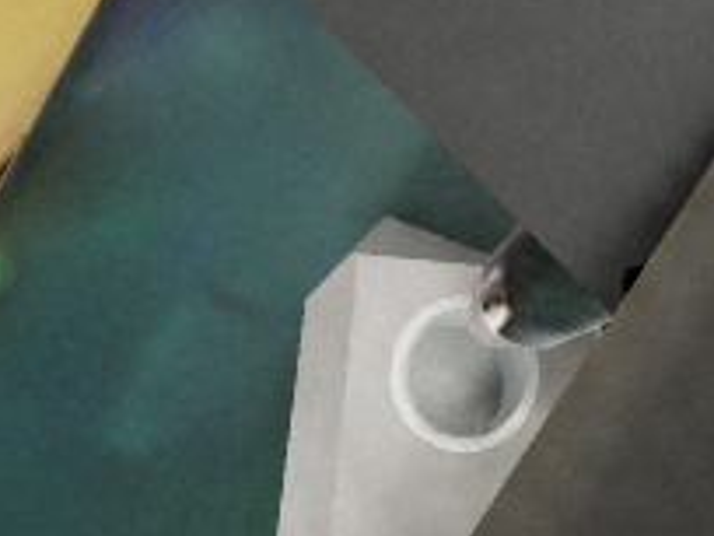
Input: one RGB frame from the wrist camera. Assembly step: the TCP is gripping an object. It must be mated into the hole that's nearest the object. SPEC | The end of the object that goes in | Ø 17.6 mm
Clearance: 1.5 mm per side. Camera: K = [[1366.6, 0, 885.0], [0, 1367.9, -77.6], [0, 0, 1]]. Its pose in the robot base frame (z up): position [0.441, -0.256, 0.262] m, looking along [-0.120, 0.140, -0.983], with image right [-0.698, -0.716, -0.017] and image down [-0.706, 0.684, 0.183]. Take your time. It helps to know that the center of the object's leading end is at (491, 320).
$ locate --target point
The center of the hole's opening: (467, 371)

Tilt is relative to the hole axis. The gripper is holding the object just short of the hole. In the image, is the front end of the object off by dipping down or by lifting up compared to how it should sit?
down
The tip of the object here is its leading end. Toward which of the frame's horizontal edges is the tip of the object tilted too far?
Toward the bottom edge
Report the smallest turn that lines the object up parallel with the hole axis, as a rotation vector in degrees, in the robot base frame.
[-13, 2, 3]
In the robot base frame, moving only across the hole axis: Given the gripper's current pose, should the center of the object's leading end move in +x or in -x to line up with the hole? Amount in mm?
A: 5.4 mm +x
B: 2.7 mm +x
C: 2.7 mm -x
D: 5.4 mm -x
C
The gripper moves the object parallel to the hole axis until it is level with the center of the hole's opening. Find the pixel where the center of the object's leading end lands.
(484, 325)
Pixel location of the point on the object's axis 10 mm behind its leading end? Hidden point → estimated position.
(526, 296)
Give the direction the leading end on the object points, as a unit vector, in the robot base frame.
[0.06, 0.93, -0.36]
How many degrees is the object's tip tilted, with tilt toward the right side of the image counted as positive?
-10.0°
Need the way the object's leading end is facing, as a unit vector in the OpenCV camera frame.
[-0.71, 0.53, 0.47]
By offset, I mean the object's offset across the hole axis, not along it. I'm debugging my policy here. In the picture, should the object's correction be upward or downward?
Downward
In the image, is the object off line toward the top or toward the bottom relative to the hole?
Toward the top
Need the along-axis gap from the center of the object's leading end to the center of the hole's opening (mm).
3.1 mm
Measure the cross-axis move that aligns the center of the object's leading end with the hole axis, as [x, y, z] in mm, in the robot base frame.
[-2.7, 4.2, 6.2]
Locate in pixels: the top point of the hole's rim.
(477, 308)
